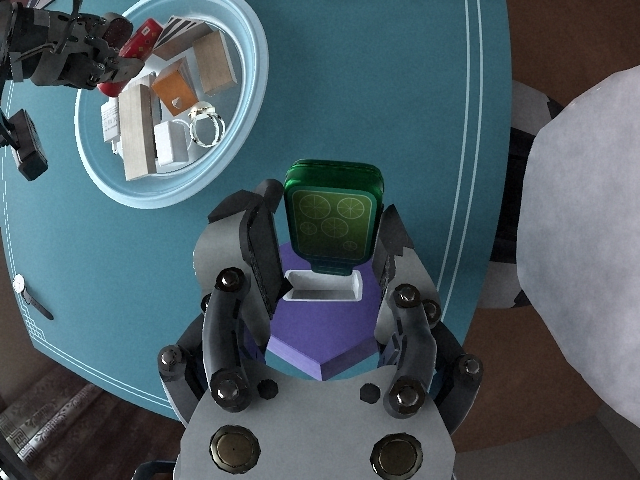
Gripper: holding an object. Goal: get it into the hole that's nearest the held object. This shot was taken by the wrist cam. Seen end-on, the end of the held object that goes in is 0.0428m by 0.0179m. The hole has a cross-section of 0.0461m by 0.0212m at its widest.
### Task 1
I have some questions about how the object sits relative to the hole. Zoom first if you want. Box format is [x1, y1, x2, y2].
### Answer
[190, 130, 410, 350]
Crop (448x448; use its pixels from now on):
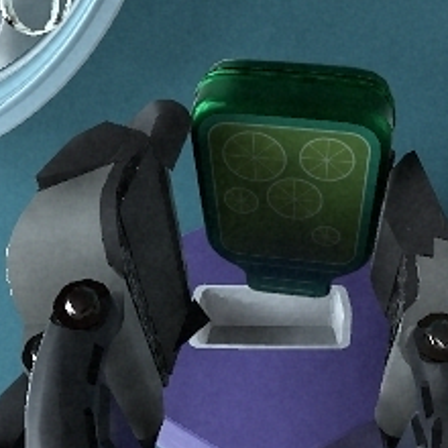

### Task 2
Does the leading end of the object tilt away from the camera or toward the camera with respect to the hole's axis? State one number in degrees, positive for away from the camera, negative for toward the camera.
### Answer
0

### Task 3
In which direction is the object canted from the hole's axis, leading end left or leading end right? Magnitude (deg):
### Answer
0 degrees

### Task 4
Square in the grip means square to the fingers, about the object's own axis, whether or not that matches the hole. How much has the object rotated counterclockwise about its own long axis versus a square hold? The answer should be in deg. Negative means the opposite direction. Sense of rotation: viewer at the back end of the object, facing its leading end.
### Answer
-6

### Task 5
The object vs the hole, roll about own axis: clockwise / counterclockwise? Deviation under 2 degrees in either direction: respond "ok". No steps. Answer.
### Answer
clockwise

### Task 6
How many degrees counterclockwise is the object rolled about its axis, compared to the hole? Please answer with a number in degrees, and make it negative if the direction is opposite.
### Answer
-7

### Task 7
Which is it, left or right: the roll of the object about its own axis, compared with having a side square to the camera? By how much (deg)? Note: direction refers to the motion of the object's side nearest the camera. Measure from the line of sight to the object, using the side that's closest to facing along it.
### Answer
left, 7 degrees

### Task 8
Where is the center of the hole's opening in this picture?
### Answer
x=269, y=315

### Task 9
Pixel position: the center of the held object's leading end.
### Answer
x=291, y=274

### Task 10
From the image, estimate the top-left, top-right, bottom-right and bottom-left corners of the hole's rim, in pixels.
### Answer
x=200, y=287, x=341, y=288, x=345, y=345, x=193, y=344

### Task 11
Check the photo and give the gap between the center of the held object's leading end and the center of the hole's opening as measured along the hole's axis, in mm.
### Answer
22 mm

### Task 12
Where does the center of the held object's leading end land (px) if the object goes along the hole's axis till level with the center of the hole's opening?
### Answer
x=291, y=316

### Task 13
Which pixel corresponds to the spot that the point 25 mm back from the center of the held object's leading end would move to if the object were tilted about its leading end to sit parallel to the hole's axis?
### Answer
x=291, y=213
